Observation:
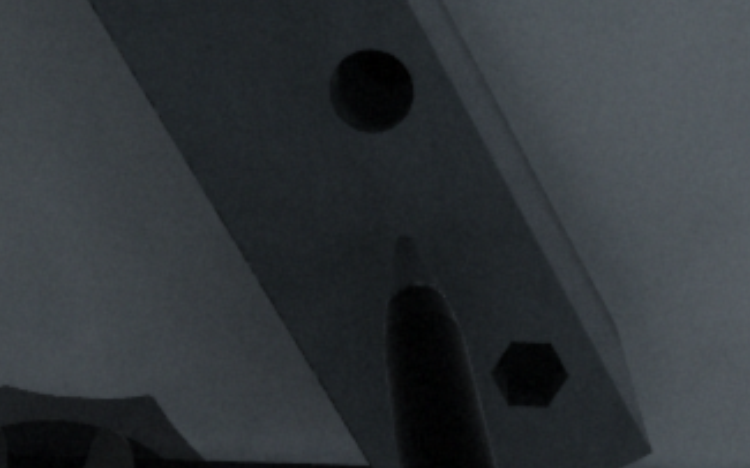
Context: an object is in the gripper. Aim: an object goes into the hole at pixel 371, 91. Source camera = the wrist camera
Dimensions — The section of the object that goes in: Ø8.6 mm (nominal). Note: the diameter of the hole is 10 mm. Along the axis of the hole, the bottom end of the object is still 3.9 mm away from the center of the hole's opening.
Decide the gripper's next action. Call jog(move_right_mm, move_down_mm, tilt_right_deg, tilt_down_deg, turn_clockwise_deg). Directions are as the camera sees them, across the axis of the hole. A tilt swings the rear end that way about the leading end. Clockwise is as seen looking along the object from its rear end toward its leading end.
jog(-3.5, -17.8, -7, -9, 0)
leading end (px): (404, 243)
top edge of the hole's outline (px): (369, 49)
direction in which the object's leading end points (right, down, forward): [-0.18, -0.42, 0.89]
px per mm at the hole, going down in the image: 8.4
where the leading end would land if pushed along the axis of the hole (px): (405, 235)
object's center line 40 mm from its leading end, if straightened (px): (382, 349)
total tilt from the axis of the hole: 11 degrees
